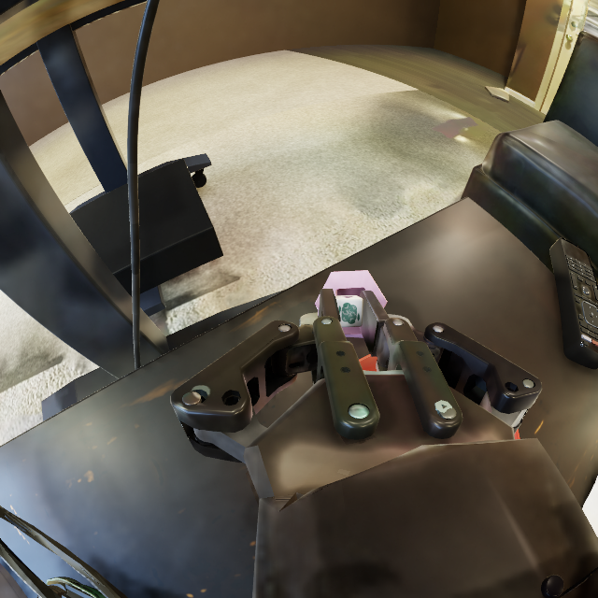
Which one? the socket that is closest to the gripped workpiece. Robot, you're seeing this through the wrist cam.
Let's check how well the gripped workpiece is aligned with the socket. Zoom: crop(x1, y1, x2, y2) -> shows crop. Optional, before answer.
crop(310, 250, 410, 350)
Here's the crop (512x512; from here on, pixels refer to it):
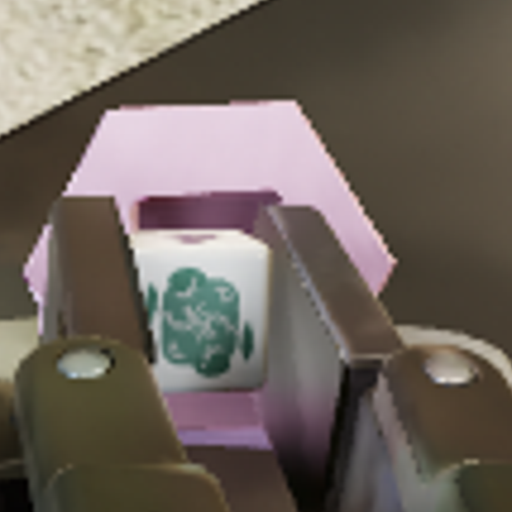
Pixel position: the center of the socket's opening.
(207, 269)
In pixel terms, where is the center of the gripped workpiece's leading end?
(173, 298)
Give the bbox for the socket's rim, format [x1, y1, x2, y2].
[128, 188, 285, 348]
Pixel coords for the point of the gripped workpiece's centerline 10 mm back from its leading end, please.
(188, 313)
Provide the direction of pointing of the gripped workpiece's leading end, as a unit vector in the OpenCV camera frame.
[-0.01, -0.13, 0.99]
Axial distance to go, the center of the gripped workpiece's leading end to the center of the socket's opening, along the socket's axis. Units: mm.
Unclear when looking along the axis: about 0 to 13 mm. A look from the side would settle it.
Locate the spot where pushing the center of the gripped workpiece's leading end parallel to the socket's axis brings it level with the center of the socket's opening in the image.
(176, 296)
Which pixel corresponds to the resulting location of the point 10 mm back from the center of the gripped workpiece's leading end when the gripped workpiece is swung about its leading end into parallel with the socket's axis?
(168, 303)
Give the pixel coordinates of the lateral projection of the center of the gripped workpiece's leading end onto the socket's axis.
(205, 270)
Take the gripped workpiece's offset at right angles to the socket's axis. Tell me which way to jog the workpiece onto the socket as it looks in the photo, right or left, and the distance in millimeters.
Right, 3.7 millimeters
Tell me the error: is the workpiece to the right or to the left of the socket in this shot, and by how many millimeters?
To the left, 3.7 millimeters
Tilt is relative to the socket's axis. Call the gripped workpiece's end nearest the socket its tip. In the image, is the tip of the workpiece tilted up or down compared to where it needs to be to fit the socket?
up
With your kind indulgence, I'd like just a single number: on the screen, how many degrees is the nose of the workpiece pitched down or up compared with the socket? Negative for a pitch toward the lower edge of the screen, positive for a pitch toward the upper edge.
+6°
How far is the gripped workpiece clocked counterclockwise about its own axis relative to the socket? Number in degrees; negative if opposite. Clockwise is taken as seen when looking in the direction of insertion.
-3
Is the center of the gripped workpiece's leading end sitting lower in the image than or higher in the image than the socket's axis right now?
lower
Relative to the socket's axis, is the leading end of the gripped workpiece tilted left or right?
left
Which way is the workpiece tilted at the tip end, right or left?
Left
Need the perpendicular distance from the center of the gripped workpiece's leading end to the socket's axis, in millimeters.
4.9
